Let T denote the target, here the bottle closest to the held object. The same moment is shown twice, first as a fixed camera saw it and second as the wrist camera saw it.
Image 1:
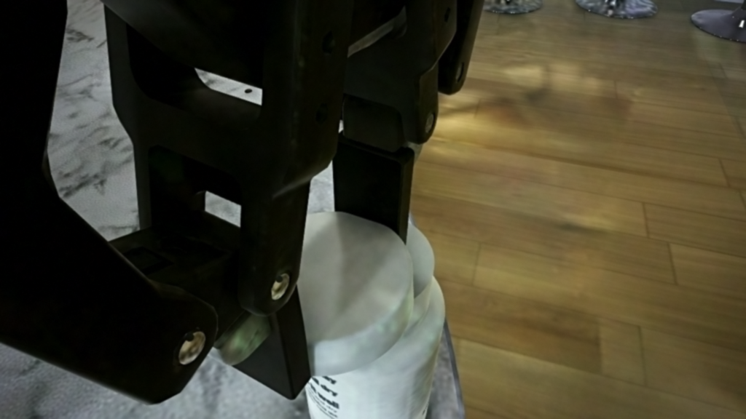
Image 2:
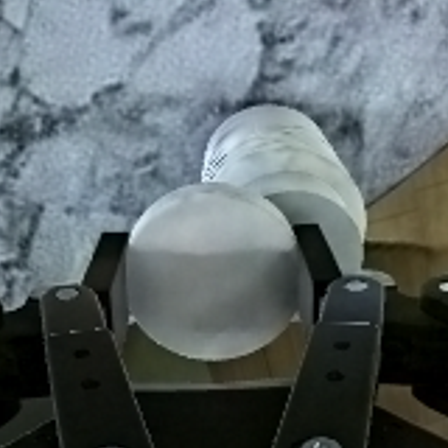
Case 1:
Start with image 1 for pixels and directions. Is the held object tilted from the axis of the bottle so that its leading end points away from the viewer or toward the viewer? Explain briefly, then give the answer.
Leading end at (328,300)
10 mm back along its center line: (323,275)
If it were straight, that would be at (326,277)
The difference has a component of 1.5 px away from the viewer
At about 2.98 px/mm, that's 1.5 / 2.98 = 0.5 mm
Its rear end leans asin(0.5 / 10) = 3° that way, so its leading end points toward the viewer
So: toward
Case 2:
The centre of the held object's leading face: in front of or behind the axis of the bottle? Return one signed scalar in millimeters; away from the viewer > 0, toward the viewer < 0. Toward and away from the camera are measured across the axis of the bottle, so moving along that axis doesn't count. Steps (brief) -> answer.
Image 1: leading end at (328,300), bottle at (368,256)
Image 2: leading end at (212,264), bottle at (290,259)
Let g be the gap along the axis, d the offset away from image 1's camera, and s the offset to the right in image 1
s ≈ -12.1 mm
In image 1 it looks -11.9 mm out along the axis: 0.66 g + 0.75 d + 0.05 s = -11.9
In image 2 it looks -20.7 mm across the axis (right is positive): 0.94 d + 0.35 s = -20.7
Solving: g = 2.8 mm, d = -17.5 mm
So: -17.5
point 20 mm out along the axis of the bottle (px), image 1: (368,209)
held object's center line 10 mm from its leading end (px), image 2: (212,278)
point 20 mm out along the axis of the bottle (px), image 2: (299,292)
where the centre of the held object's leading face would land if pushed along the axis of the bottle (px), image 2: (213,260)
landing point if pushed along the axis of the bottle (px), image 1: (329,305)
